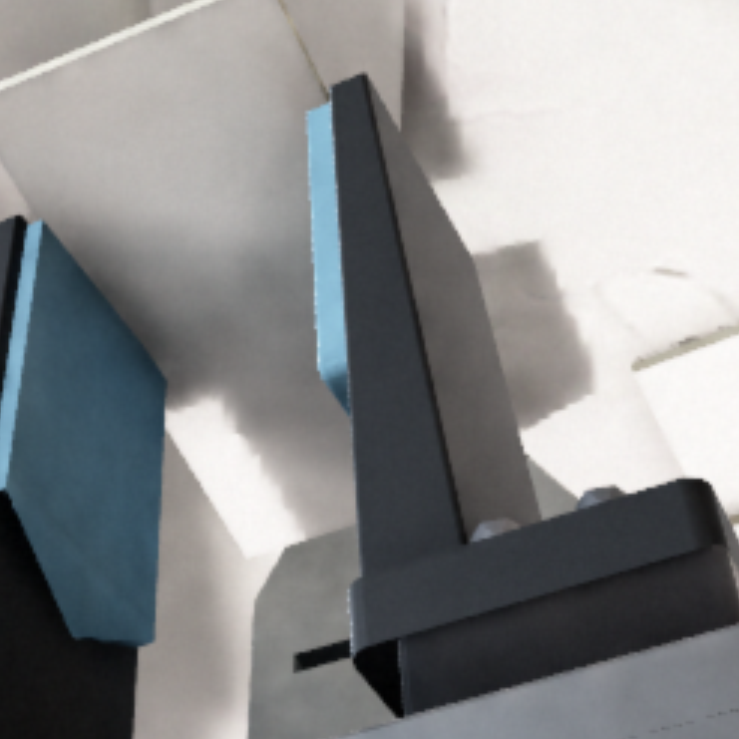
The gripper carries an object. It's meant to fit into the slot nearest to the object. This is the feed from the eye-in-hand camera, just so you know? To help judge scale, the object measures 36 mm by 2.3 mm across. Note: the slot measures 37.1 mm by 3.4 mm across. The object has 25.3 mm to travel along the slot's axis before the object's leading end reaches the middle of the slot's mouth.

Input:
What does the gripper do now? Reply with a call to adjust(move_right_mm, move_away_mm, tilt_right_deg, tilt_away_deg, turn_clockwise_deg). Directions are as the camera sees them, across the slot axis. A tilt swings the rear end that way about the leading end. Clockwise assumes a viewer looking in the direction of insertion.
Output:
adjust(-2.6, 4.3, 0, -2, 0)
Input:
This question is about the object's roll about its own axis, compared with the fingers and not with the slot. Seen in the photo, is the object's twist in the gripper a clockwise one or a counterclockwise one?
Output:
It's a counterclockwise twist.
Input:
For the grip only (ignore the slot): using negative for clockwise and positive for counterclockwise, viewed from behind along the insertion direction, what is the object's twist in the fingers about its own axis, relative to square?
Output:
2°
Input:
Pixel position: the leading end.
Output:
[375, 511]
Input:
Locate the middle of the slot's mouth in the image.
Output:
[417, 628]
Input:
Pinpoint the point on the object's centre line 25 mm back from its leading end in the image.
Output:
[295, 366]
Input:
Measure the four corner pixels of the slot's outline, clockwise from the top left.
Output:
[294, 654], [545, 583], [548, 601], [293, 673]
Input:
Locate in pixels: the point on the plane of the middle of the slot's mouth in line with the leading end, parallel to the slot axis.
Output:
[446, 639]
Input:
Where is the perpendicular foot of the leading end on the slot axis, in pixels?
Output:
[346, 503]
